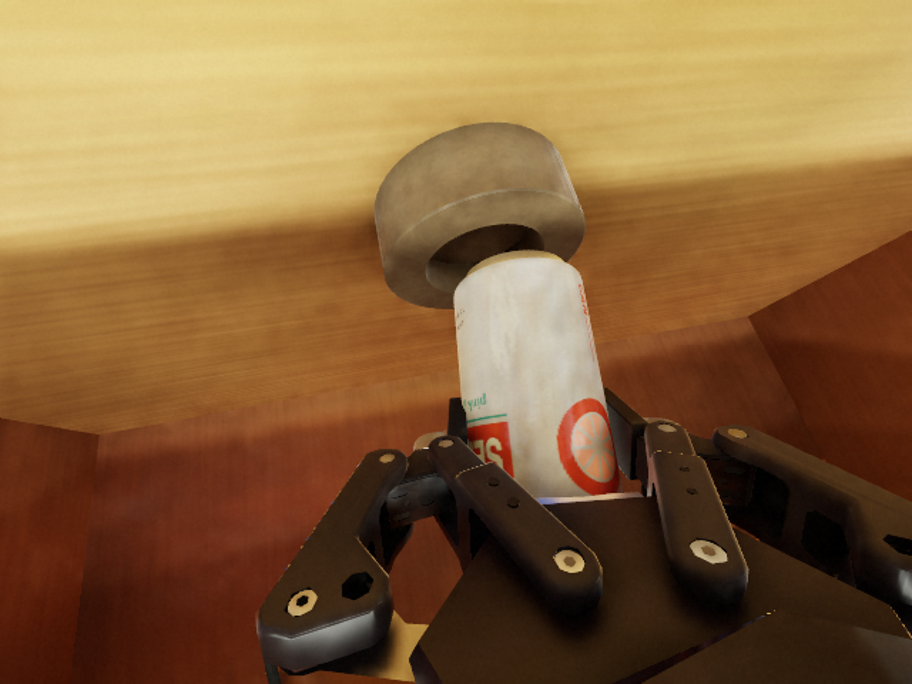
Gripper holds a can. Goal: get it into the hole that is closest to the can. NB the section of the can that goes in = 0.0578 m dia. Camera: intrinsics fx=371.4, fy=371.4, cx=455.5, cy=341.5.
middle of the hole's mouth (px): [485, 263]
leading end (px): [514, 276]
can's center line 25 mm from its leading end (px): [520, 326]
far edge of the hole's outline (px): [493, 288]
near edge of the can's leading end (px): [508, 250]
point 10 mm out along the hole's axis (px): [489, 280]
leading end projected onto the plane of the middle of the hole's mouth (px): [505, 248]
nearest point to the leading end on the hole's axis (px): [492, 290]
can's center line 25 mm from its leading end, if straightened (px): [528, 324]
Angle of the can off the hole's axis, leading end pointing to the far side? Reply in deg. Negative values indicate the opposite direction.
0
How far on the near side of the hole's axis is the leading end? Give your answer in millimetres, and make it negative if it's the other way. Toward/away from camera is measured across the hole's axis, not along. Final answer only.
8.0
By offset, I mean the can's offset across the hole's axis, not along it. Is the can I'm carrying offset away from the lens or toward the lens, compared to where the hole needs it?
It's offset toward the lens.
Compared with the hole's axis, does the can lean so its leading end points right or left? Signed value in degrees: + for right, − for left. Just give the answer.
8
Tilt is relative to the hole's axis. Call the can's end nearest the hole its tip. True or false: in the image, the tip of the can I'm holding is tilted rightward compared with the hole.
True
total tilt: 8 deg
